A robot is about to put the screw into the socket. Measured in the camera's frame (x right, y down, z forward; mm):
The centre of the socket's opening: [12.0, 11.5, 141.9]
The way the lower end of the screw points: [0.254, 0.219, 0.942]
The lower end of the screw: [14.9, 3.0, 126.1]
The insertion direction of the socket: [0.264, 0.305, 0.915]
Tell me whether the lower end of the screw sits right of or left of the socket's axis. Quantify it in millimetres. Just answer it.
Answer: 7 mm right

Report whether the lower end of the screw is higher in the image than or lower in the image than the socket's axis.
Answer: higher

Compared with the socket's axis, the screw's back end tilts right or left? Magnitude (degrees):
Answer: 0.5 degrees right

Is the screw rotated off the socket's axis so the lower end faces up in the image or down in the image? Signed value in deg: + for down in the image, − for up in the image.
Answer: -5.2
